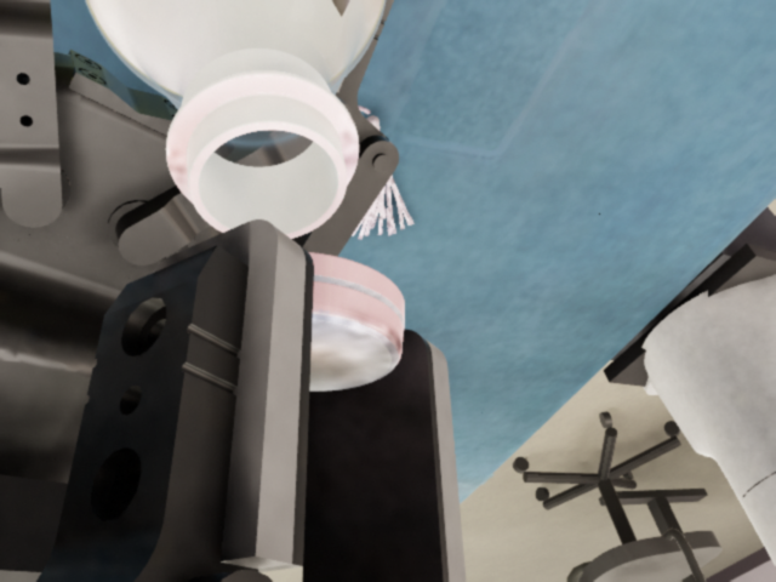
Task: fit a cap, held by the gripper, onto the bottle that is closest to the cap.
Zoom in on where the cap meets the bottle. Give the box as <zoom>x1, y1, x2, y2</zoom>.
<zoom>90, 0, 530, 440</zoom>
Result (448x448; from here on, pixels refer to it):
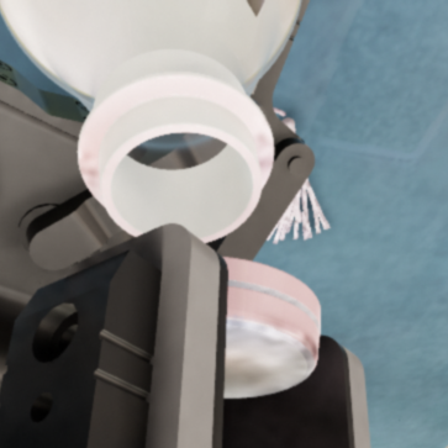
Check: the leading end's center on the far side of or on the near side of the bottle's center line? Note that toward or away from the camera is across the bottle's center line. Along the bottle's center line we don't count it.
far side
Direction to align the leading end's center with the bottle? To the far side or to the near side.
near side
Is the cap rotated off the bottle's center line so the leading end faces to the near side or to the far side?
near side
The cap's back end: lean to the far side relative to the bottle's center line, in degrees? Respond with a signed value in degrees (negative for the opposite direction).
10.8
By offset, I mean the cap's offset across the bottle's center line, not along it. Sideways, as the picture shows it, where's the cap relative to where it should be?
Too far right
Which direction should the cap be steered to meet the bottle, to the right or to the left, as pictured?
It should be steered to the left.
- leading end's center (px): [220, 309]
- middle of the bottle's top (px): [183, 191]
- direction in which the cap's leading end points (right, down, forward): [0.02, -0.87, 0.49]
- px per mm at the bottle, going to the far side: 4.9
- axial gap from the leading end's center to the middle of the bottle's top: 21.3 mm
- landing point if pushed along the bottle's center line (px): [203, 206]
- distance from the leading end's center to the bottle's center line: 4.6 mm
